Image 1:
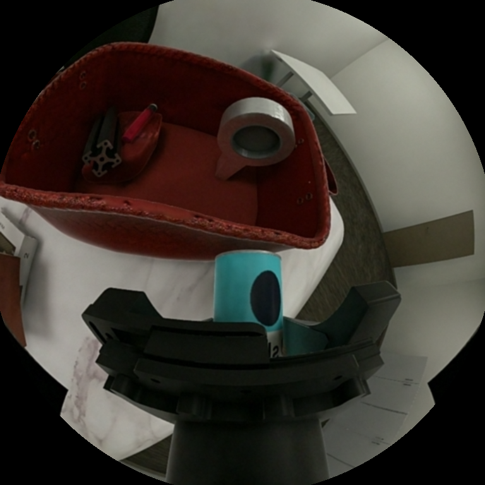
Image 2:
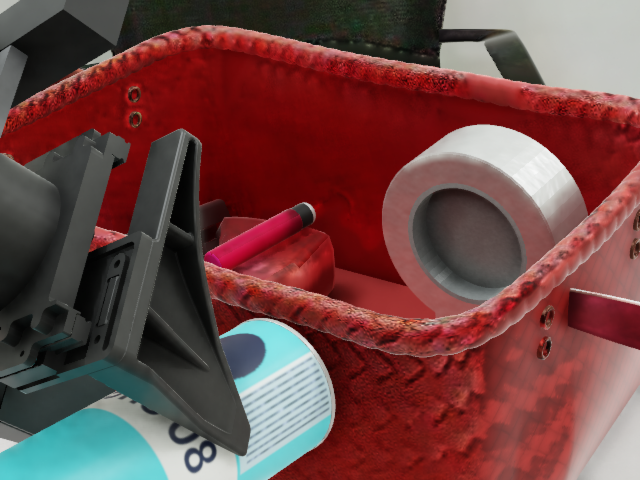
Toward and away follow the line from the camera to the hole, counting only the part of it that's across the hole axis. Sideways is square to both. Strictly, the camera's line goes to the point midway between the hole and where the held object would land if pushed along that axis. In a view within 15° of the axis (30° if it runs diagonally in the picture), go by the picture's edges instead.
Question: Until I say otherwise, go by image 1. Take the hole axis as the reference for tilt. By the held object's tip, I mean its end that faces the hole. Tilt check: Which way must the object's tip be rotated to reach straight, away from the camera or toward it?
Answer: The tip must be rotated 8.0° toward the camera.
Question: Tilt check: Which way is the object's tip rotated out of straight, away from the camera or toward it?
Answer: The tip is rotated 8.0° away from the camera.
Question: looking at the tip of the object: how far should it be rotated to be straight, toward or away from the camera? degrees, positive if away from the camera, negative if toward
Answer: -8.0°
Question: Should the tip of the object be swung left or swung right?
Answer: It should be swung right.
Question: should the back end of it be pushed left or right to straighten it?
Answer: left
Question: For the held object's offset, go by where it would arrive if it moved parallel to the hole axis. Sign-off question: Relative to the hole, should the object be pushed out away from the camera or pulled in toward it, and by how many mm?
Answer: Out away from the camera, 7.3 mm
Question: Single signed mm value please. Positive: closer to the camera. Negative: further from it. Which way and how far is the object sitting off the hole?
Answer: 7.3
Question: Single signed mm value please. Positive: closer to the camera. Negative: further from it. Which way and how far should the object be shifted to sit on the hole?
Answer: -7.3
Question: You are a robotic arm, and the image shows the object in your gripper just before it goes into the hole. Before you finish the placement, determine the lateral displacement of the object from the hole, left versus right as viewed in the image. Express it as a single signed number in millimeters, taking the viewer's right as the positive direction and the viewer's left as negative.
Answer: -3.5 mm
